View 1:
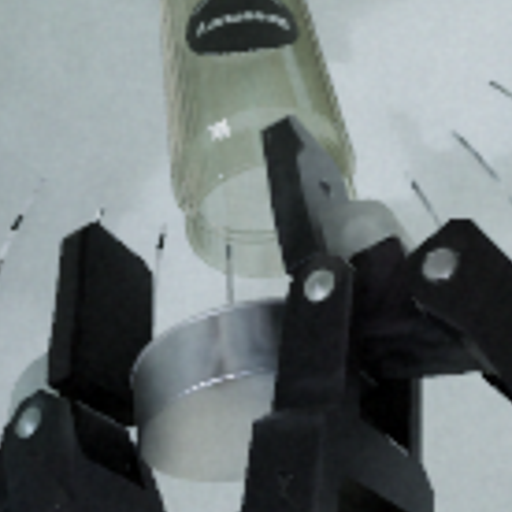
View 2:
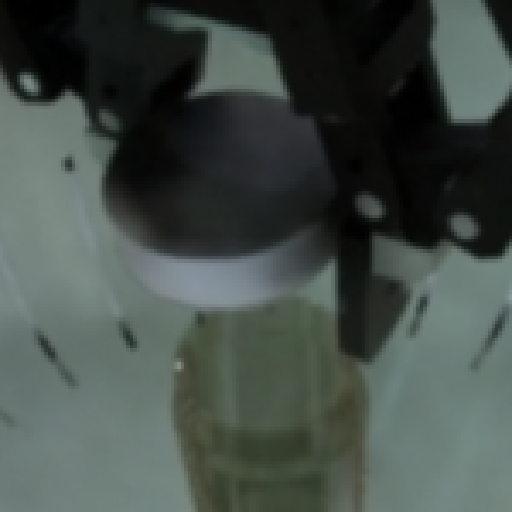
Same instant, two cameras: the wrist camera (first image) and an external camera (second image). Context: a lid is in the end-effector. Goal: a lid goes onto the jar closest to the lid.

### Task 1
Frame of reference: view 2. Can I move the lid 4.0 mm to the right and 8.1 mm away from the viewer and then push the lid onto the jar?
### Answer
Not yet. That move goes the wrong way. Swing the lid's back end 3° to the right and 3° away from the viewer, pivoting on its leading end. Shift the lid 4.0 mm to the right and 8.1 mm toward the viewer. Then guide it straight on.
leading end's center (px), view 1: [252, 363]
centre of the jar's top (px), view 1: [274, 223]
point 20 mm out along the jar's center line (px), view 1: [288, 296]
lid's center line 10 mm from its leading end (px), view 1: [260, 412]
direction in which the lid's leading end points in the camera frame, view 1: [-0.20, -0.72, 0.66]
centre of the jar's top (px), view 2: [266, 360]
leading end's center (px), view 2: [231, 218]
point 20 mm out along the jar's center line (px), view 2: [260, 297]
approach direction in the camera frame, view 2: [0.05, 0.77, 0.63]
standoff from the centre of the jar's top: 33.9 mm
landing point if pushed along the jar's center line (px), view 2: [244, 332]
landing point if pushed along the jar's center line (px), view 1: [233, 229]
